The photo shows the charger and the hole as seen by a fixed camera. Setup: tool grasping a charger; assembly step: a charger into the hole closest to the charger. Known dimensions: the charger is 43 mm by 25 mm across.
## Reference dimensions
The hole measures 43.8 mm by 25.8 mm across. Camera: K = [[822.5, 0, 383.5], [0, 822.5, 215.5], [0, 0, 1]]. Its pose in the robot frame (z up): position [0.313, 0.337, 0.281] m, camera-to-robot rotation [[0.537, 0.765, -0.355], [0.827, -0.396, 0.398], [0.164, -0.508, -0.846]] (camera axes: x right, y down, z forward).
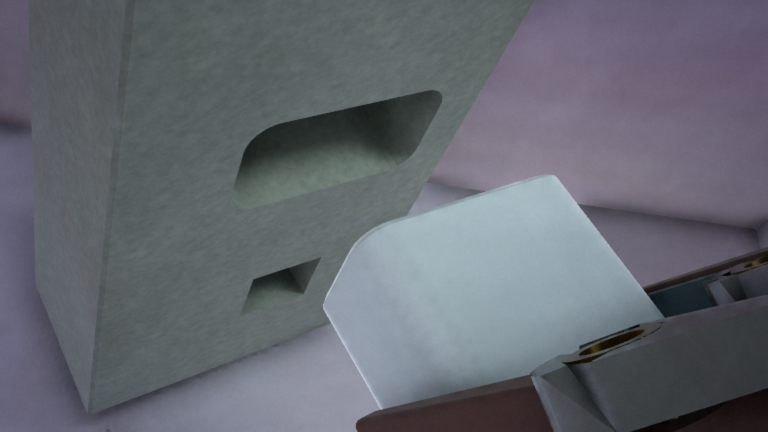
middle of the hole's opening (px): [339, 150]
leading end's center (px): [440, 237]
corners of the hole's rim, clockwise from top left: [250, 130], [451, 85], [407, 165], [225, 215]
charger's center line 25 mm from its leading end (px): [525, 364]
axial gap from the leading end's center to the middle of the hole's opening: 30.2 mm
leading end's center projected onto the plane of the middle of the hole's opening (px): [354, 104]

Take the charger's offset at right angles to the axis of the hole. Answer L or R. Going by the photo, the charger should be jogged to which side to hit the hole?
L

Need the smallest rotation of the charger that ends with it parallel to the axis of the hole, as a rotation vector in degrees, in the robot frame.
[0, 1, -1]

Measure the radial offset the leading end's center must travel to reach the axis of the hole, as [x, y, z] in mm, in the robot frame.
[-0.1, -1.4, -13.5]

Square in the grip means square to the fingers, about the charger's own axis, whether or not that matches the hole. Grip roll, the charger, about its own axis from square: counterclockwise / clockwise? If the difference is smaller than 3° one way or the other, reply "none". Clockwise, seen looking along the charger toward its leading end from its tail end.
none

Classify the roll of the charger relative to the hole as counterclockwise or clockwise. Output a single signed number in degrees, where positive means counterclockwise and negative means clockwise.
-2

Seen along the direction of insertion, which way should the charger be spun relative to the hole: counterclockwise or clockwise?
It should be spun counterclockwise.

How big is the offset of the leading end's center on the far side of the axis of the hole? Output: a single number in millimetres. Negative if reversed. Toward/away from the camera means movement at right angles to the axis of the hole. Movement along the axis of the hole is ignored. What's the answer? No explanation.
-11.7

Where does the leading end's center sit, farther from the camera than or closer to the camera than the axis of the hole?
closer

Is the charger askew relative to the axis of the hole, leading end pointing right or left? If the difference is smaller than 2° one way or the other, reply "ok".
ok

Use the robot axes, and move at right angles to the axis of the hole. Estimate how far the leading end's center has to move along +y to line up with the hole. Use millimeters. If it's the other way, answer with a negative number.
-1.4

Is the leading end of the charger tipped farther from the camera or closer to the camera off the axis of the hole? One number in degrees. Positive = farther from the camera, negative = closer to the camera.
1

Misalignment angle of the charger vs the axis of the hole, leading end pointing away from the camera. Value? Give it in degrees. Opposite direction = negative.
1

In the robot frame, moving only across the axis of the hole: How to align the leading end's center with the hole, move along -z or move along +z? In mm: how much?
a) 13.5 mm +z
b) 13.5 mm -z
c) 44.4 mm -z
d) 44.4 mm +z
b
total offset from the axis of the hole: 13.6 mm
